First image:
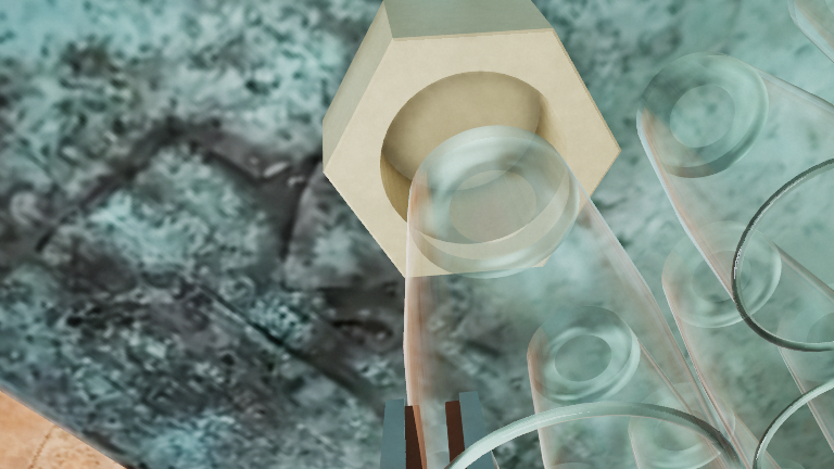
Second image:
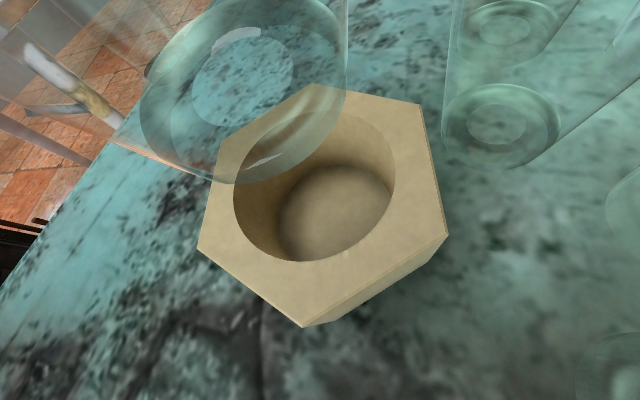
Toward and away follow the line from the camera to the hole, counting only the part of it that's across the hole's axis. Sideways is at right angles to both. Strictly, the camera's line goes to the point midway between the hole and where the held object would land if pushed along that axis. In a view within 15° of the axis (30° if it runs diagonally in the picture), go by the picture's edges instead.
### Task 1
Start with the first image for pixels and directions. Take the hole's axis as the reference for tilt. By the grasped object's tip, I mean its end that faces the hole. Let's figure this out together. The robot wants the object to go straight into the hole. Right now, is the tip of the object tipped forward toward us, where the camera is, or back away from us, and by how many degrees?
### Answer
Forward toward us, 7 degrees.
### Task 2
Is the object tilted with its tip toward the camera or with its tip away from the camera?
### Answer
It's tilted 7° with its tip toward the camera.
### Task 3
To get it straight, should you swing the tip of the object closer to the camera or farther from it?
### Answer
farther
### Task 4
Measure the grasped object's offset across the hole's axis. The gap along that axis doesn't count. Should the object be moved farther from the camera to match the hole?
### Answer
Yes
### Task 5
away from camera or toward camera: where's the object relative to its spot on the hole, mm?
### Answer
toward camera, 5 mm
